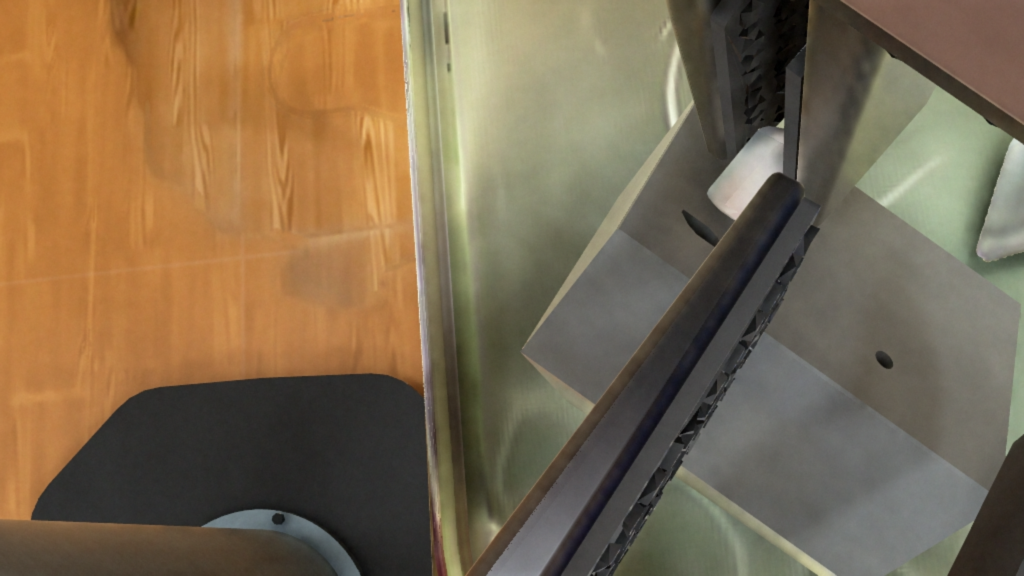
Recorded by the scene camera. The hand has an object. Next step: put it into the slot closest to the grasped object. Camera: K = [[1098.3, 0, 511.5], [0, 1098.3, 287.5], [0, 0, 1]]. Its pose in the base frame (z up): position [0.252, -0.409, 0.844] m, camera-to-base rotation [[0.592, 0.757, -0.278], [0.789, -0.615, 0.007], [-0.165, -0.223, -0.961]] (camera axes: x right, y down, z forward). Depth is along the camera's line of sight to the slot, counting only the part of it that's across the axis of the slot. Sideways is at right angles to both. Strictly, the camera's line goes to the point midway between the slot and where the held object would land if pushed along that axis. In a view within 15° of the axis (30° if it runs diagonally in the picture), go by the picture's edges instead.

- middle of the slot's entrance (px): (702, 230)
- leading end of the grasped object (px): (722, 210)
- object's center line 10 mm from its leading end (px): (761, 164)
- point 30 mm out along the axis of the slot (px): (830, 84)
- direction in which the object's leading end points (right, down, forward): [-0.41, 0.60, 0.69]
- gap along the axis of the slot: 4 mm
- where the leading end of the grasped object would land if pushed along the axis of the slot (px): (708, 226)
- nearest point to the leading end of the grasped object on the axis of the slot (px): (716, 214)
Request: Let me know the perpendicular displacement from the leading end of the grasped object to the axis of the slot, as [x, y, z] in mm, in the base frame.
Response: [0.2, -1.3, 1.2]
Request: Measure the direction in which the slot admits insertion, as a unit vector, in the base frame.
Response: [0.00, -0.69, -0.73]
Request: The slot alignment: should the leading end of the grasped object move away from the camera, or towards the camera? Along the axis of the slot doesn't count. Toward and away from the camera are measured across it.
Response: towards
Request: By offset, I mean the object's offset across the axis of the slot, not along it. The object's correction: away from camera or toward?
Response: Toward the camera.
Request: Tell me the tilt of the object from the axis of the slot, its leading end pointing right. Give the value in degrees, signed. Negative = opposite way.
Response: 1.0
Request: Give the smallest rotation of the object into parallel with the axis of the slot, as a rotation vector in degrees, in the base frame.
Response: [0, 1, -1]
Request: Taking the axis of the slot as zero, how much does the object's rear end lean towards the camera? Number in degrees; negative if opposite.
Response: -0.3
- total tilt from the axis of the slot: 1.0°
